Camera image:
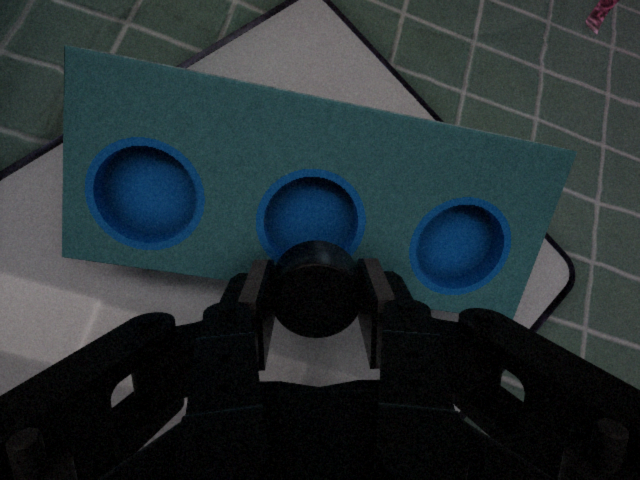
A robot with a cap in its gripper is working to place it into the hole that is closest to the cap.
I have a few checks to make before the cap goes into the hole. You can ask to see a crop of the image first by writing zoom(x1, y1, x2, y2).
zoom(180, 120, 450, 390)
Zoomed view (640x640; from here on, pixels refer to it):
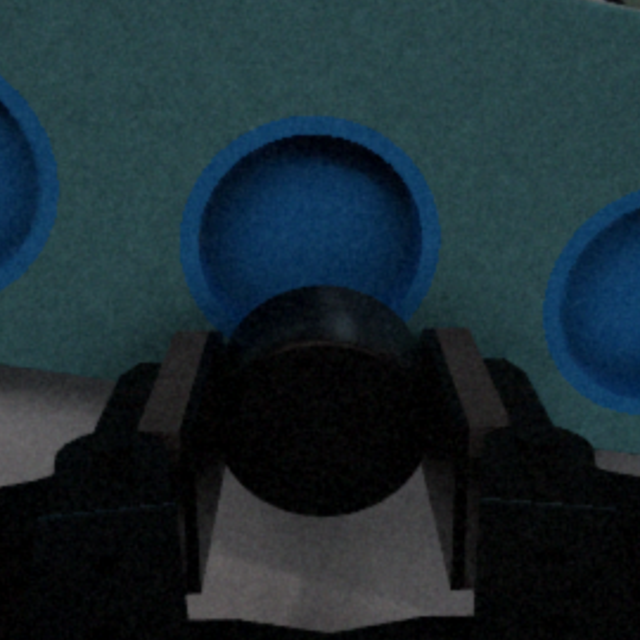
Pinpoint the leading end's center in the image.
(321, 375)
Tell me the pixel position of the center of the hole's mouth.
(311, 245)
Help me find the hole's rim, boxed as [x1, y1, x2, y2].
[198, 135, 421, 348]
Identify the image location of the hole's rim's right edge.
(421, 223)
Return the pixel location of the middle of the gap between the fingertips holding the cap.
(322, 406)
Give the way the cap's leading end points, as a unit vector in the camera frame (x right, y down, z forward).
[-0.03, -0.42, 0.91]
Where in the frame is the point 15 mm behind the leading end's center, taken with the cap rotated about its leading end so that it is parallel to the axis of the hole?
(330, 420)
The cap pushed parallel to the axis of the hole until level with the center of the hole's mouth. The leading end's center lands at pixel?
(319, 364)
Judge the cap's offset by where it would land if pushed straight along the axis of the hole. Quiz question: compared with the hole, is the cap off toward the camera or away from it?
Away from it
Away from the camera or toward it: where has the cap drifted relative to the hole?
Away from it
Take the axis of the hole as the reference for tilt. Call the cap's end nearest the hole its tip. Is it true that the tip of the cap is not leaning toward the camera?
No
